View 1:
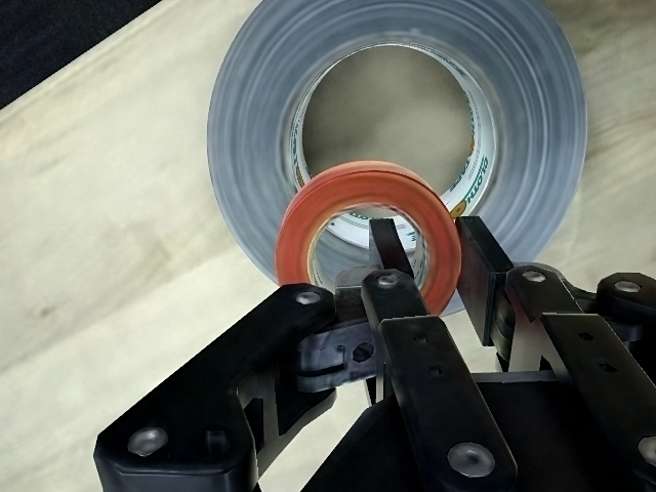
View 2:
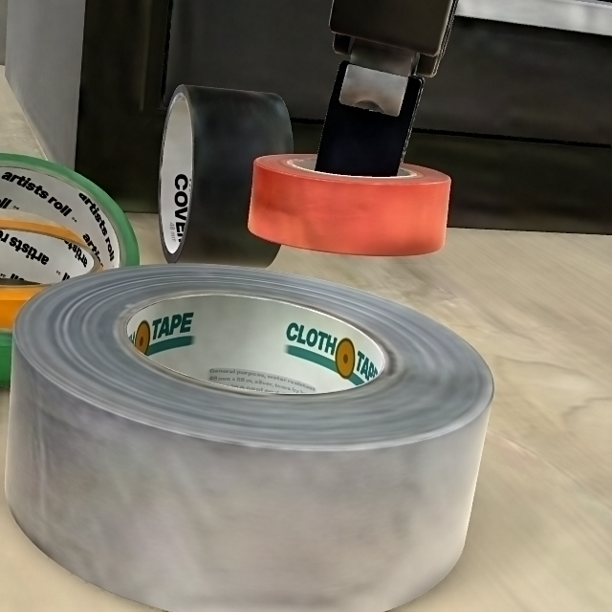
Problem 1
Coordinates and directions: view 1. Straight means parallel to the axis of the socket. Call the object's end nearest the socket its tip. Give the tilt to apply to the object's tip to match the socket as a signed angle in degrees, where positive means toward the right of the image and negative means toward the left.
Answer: +4°
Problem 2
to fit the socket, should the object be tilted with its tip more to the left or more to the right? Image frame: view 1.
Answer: right
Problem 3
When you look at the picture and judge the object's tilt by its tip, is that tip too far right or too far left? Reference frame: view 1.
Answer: The tip is too far left.
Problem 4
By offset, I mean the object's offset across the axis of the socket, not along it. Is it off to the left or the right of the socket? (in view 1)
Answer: left
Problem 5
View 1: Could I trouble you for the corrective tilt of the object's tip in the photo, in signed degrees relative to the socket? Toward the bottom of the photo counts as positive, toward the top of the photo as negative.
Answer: -4°
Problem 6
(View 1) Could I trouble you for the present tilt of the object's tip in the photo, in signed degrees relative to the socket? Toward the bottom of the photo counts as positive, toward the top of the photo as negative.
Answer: +4°
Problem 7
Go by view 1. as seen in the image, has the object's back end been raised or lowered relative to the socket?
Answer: it's been raised.
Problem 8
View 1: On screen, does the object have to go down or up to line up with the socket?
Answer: Up
